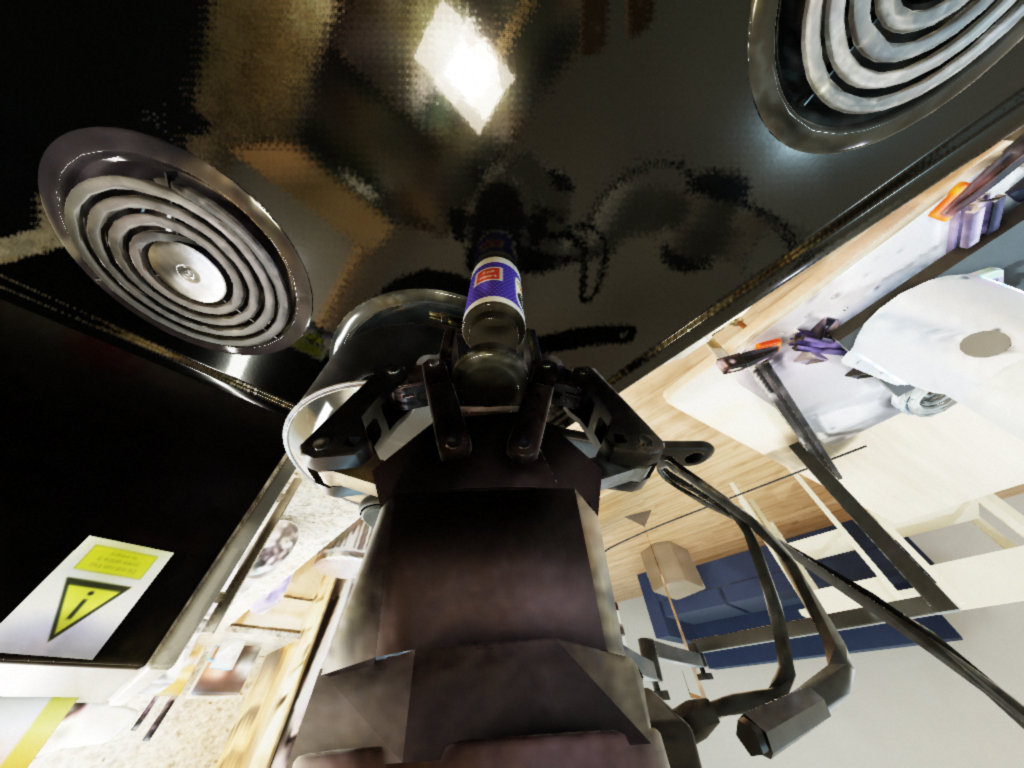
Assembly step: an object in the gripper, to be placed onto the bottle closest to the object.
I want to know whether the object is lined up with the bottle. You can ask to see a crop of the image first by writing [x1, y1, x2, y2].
[420, 310, 560, 450]
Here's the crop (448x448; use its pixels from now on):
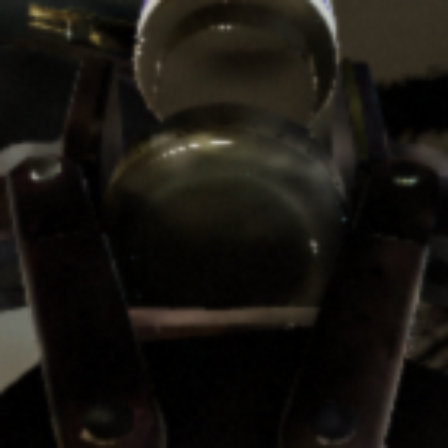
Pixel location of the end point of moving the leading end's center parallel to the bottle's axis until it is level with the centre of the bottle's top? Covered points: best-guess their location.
(232, 105)
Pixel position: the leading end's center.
(227, 219)
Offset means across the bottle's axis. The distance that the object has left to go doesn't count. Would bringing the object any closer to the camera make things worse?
No
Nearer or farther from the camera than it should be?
farther
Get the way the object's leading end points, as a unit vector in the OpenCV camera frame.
[-0.04, -0.40, 0.92]
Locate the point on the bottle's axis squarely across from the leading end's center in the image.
(230, 210)
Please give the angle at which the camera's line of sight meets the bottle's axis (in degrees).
33
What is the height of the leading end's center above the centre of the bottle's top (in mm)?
38
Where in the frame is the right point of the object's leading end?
(347, 224)
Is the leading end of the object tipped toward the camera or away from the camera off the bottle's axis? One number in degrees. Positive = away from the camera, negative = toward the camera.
17
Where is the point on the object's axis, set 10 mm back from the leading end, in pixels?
(225, 241)
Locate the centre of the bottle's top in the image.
(235, 97)
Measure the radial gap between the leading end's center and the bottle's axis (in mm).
2
